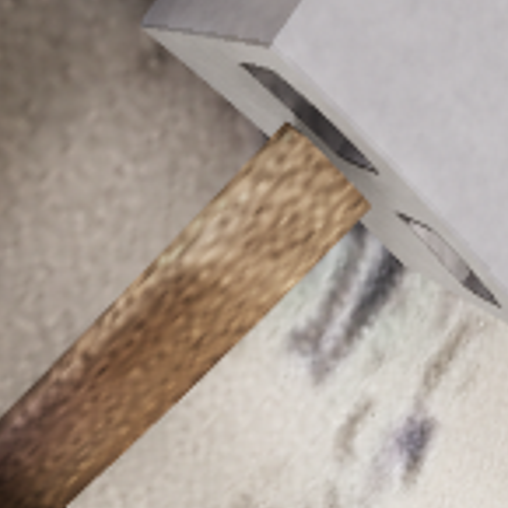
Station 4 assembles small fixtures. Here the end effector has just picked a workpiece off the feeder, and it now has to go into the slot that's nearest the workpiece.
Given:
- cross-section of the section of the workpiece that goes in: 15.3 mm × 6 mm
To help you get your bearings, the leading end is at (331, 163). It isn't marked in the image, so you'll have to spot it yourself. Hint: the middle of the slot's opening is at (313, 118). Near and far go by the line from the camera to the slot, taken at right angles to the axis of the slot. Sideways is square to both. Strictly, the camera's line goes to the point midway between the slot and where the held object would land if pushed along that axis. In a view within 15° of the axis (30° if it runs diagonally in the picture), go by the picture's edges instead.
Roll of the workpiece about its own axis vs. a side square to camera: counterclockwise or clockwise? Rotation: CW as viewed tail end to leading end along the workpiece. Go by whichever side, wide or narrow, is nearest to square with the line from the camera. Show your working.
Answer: Across its leading end, its midline runs from (292, 124) to (367, 201)
Square to the camera, that would run from (287, 121) to (374, 207)
So it's rolled about 30° clockwise
Answer: Clockwise
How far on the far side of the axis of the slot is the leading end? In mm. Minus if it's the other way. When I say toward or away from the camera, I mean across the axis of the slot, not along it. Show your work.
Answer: Leading end at (331, 163), slot at (313, 118)
Gap along the axis ≈ 2.3 mm
Pushed straight in, it lands at (341, 149)
Its miss has a component of 7.6 px away from the camera
Scale that way ≈ 1.65 px/mm
Offset = 7.6 / 1.65 = 4.6 mm
Answer: 4.6
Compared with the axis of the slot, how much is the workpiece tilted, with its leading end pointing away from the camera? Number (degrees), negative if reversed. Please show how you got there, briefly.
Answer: If it were straight, the workpiece would be seen about 79° from end-on
It's seen about 89° from end-on
Its tail end leans 89 - 79 = 10° away from the camera, so its leading end points towards the camera
Answer: -10
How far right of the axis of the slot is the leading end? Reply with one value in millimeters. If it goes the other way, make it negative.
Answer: 5.0
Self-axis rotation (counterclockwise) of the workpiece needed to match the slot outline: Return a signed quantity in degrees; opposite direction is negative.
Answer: -3
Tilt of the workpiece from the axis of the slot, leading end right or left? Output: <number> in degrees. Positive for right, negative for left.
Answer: 8
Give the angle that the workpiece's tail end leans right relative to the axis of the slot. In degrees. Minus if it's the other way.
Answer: -8
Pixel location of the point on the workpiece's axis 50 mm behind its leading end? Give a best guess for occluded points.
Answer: (70, 429)
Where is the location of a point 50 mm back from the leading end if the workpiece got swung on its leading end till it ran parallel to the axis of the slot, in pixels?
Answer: (95, 477)
